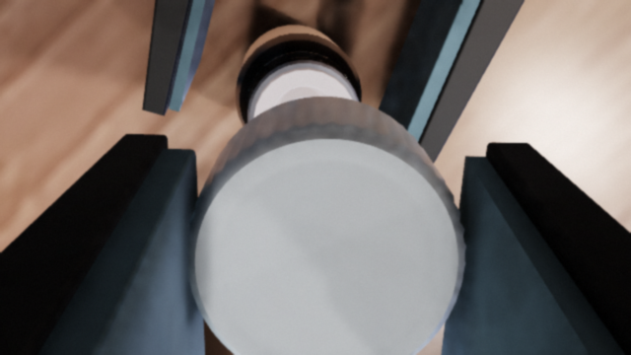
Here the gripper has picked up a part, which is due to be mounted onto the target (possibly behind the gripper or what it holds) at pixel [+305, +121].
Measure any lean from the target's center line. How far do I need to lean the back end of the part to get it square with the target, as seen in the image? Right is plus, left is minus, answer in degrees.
3°
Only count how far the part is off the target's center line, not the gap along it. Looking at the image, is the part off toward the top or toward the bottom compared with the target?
It's off toward the bottom of the image.
